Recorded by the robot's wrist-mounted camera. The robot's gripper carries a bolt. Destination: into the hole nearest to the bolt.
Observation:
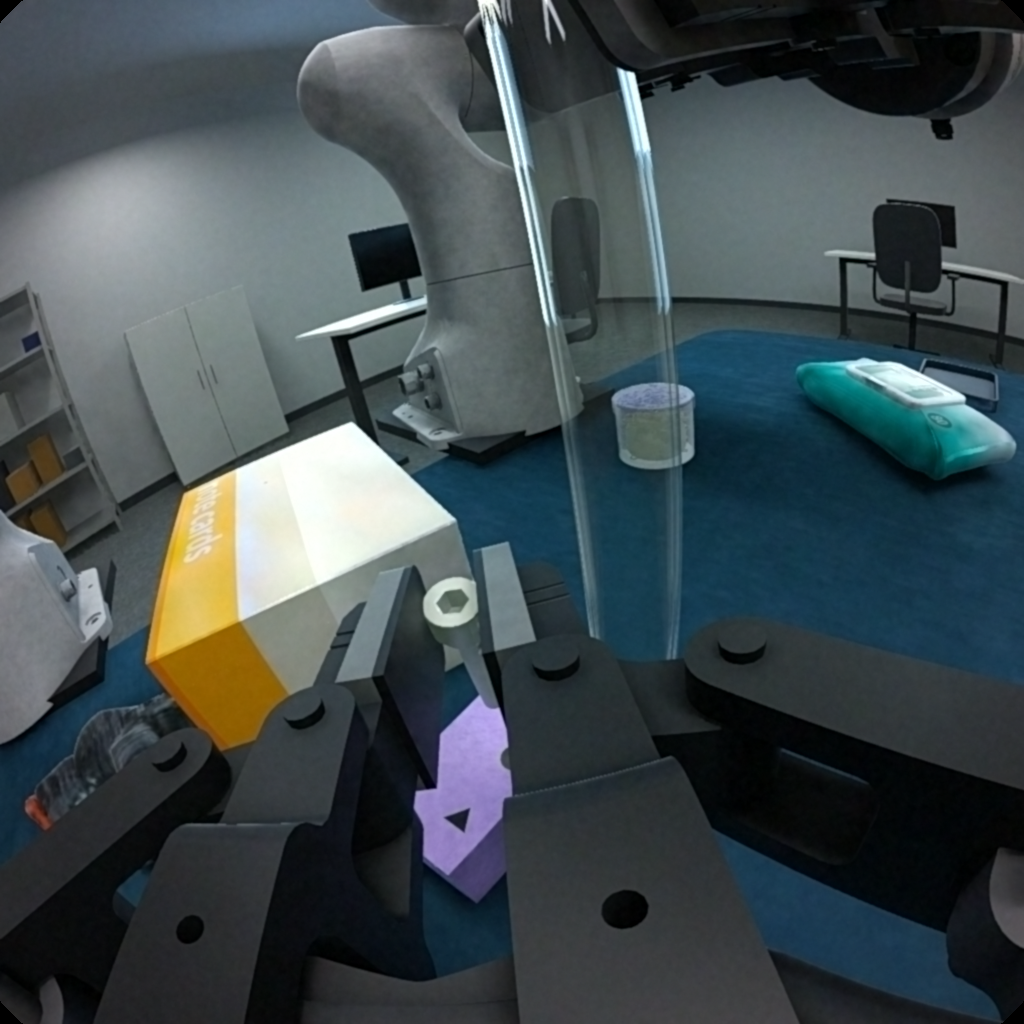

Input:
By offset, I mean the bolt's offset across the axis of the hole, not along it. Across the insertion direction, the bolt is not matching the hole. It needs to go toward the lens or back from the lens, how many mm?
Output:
Back from the lens, 2.1 mm.
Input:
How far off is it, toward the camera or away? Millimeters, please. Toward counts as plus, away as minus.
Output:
+2.1 mm
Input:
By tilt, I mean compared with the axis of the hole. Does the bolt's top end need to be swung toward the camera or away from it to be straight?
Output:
The top end needs to be swung away from the camera.
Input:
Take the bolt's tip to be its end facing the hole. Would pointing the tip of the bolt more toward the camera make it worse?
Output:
No
